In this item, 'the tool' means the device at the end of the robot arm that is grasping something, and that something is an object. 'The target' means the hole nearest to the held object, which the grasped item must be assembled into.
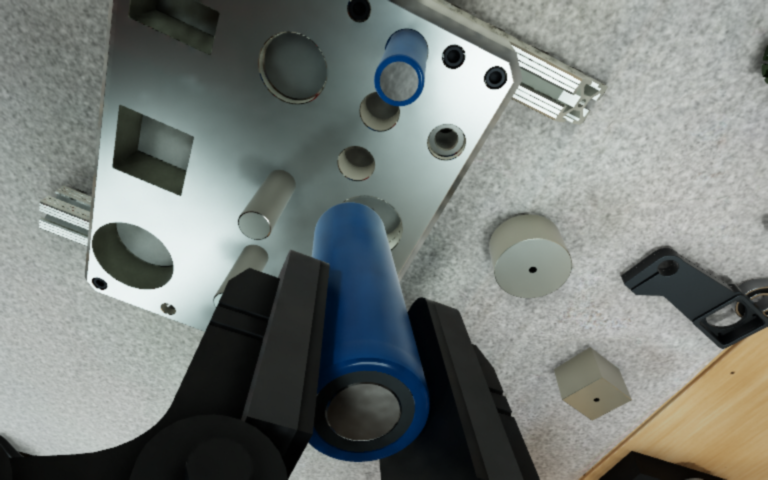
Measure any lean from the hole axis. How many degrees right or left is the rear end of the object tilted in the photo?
7.2° right.
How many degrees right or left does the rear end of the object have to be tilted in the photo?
7.2° left.
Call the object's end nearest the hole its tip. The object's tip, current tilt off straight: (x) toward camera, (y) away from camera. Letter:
y
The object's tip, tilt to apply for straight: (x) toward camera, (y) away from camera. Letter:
x
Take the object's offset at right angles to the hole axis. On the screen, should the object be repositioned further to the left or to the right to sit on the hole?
It should be repositioned further to the left.
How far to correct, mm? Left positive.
2.1 mm
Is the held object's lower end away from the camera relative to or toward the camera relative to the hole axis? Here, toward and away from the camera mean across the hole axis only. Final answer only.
toward
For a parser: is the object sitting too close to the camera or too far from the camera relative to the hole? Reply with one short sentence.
It is too close to the camera.
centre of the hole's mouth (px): [379, 112]
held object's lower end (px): [350, 234]
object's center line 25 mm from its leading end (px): [353, 279]
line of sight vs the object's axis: 21.9°
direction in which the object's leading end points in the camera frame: [-0.10, -0.38, 0.92]
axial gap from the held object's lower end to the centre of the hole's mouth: 117.6 mm
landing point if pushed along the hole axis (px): [388, 99]
